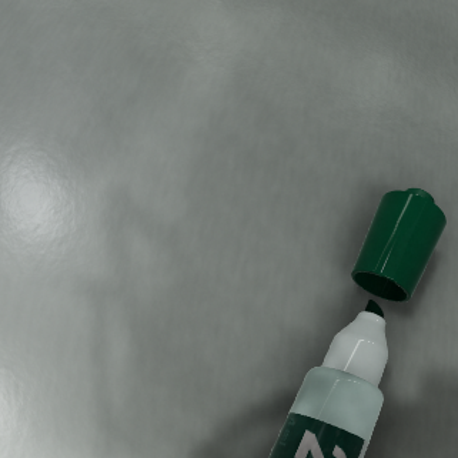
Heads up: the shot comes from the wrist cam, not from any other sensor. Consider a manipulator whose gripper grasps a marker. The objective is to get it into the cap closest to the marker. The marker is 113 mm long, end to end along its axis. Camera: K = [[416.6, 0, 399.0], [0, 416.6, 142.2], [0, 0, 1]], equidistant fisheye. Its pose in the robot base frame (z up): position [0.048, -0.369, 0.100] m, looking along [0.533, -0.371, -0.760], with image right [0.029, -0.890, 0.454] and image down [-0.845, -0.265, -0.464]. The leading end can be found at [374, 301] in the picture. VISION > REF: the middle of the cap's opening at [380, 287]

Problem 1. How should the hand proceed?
Swing the marker's tail end 3 degrees left and 9 degrees away from the camera, pivoting on its leading end. Move the marker 2.6 mm towards the camera. Then slide it straight in.

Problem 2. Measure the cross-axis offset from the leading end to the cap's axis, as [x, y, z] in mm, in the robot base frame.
[0.4, 0.9, 2.5]

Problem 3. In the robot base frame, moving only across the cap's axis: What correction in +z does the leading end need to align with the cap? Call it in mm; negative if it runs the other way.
2.5

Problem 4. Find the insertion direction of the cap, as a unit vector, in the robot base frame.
[0.93, -0.37, 0.00]
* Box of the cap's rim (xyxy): [354, 272, 406, 300]
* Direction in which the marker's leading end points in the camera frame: [0.28, -0.60, 0.75]
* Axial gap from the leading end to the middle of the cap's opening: 3.1 mm
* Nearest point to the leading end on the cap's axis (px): [375, 298]
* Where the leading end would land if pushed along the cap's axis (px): [379, 290]
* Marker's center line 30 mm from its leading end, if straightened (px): [322, 413]
